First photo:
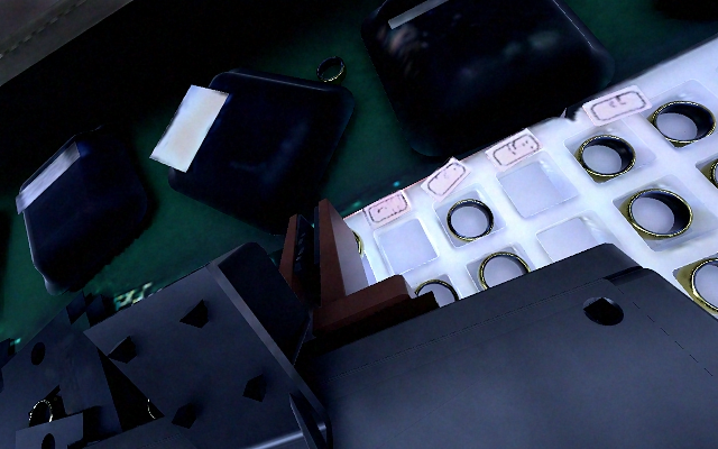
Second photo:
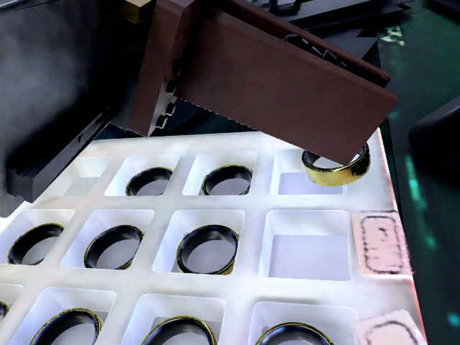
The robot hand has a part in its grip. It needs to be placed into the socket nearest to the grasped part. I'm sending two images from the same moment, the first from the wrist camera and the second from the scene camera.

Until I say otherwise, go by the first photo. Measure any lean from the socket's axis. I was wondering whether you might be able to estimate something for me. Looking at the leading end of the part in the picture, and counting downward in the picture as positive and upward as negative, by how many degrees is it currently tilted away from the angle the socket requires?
-9°
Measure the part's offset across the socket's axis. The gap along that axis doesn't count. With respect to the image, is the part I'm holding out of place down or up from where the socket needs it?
up
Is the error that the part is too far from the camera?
Yes
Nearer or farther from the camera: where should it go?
nearer
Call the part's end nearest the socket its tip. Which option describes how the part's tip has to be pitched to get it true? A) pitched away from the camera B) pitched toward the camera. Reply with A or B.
B
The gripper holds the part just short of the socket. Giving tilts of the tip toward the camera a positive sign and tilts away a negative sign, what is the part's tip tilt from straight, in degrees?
-4°
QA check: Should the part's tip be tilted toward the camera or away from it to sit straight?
The tip should be tilted 4° toward the camera.
